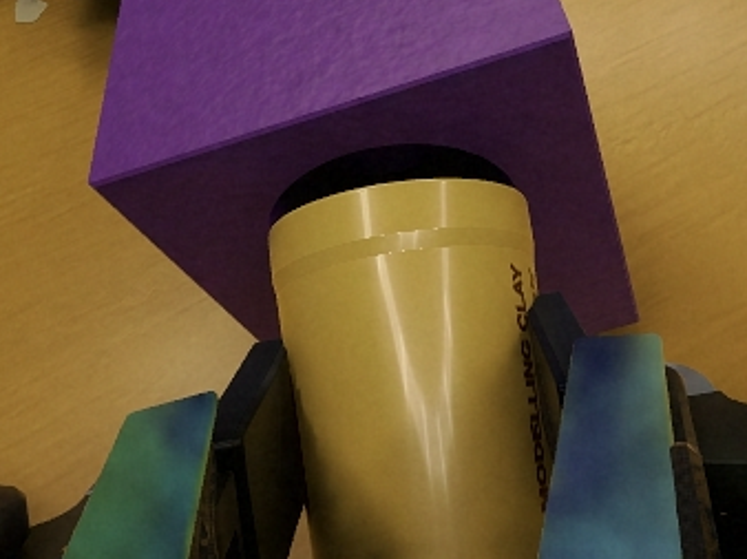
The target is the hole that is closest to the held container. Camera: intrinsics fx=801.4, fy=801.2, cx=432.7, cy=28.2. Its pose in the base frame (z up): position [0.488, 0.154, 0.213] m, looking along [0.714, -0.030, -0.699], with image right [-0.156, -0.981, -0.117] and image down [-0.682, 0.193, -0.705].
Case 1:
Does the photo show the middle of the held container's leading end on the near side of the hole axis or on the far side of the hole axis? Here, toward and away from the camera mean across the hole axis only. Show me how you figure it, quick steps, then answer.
Leading end at (400, 223), hole at (396, 225)
Gap along the axis ≈ 6.9 mm
Pushed straight in, it lands at (395, 190)
Its miss has a component of 34.1 px to the near side
Scale that way ≈ 3.02 px/mm
Offset = 34.1 / 3.02 = 11.3 mm
So: near side
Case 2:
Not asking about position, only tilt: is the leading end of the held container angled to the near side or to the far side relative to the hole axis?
near side
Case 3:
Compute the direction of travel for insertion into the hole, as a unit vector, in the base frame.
[1.00, 0.00, 0.00]
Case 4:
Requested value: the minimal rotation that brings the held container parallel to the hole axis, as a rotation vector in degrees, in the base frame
[0, 17, 2]
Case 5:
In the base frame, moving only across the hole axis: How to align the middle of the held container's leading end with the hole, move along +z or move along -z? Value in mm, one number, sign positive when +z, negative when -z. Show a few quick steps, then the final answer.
Move right ≈ -0.7 mm, along [0.00, -1.00, -0.07]
Move to the far side ≈ 11.3 mm, along [0.00, 0.07, -1.00]
z: -0.7 × -0.07 + 11.3 × -1.0 = -11.3 mm
So: -11.3
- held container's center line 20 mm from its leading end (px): (416, 342)
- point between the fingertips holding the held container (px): (420, 375)
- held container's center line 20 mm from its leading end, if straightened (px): (416, 331)
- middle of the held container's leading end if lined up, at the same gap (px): (401, 256)
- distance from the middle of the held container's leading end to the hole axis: 11.3 mm
